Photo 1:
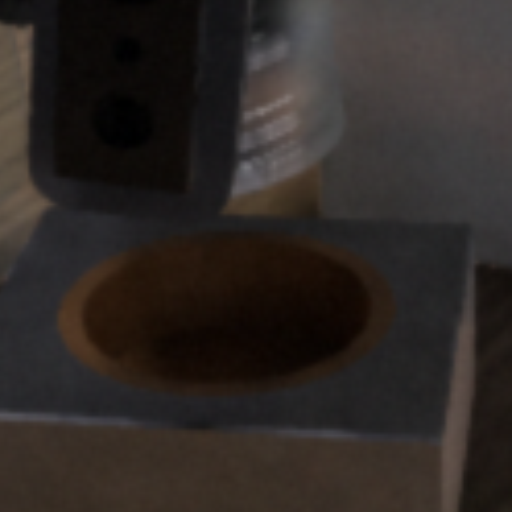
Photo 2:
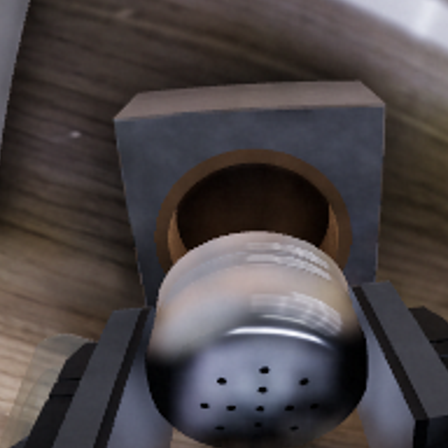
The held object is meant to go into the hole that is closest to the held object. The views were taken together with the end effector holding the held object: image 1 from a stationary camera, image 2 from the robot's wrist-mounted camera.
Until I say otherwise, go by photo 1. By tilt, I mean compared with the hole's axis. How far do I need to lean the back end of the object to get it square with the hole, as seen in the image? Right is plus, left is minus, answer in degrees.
7°
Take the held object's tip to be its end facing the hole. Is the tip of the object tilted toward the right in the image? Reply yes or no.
yes
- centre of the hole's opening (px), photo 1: (226, 307)
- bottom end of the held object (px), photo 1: (204, 142)
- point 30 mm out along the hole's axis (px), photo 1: (214, 80)
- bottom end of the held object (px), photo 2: (254, 312)
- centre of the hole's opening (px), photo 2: (253, 243)
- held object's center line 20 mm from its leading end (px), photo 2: (260, 404)
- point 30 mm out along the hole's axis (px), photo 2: (256, 333)
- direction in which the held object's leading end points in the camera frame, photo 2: [-0.07, -0.62, 0.79]
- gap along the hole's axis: 21.9 mm
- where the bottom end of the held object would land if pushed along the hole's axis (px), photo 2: (252, 250)
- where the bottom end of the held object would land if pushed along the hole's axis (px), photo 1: (213, 305)
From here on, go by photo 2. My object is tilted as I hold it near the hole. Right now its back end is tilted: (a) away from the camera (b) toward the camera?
a
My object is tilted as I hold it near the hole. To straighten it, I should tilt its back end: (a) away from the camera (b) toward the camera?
b
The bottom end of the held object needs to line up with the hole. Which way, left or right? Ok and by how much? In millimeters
right, 0.2 mm
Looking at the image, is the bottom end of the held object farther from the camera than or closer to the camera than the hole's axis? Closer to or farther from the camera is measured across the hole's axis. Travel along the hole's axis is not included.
farther
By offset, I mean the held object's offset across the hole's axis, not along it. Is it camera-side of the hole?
No.
